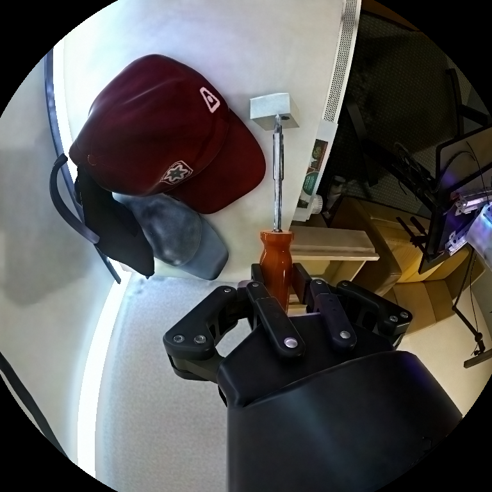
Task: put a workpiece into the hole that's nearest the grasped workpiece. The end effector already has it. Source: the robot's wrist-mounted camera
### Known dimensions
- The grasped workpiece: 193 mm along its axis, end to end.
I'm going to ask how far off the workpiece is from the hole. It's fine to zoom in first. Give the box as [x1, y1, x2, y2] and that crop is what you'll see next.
[230, 80, 330, 180]
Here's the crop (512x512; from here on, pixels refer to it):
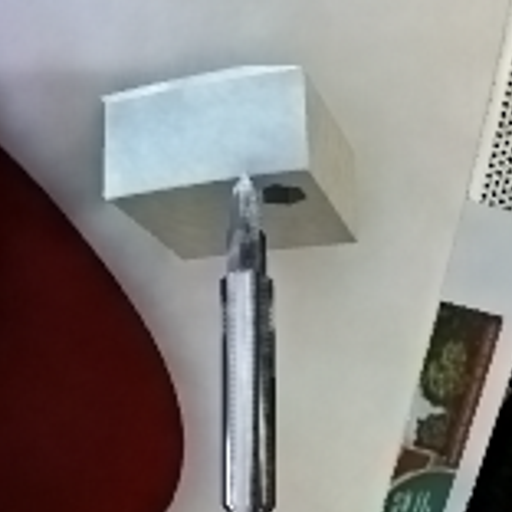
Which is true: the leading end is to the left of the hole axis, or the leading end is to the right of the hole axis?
Left
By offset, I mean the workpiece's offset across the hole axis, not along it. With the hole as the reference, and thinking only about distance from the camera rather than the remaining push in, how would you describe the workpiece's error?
Closer to the camera than the target
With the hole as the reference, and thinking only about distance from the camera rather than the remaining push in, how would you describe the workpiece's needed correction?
Further from the camera
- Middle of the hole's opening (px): [281, 195]
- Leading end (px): [244, 173]
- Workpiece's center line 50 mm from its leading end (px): [249, 436]
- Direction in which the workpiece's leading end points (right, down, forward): [0.01, -0.98, -0.21]
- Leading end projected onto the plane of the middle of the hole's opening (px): [243, 146]
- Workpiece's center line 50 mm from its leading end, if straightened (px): [245, 437]
